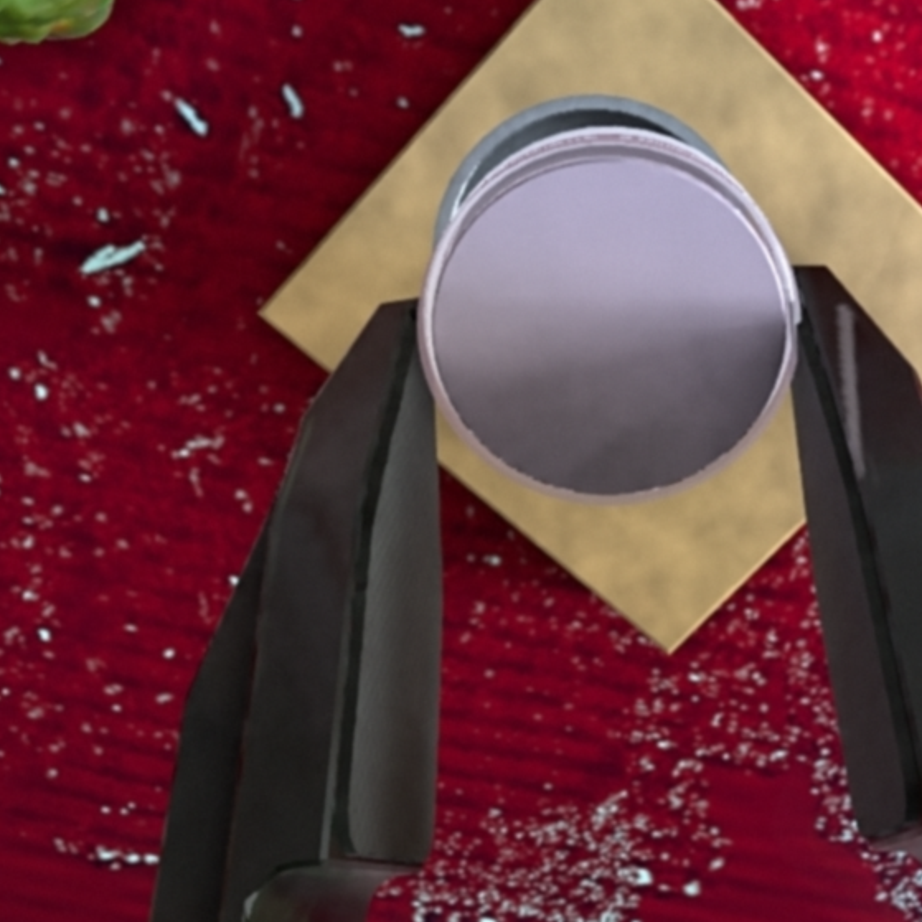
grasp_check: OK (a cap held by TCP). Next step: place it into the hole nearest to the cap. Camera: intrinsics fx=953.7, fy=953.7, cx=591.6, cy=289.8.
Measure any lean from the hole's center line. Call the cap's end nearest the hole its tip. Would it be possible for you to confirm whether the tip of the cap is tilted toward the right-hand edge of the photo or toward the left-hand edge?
It is tilted toward the right-hand edge.
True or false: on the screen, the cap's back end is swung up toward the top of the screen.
False
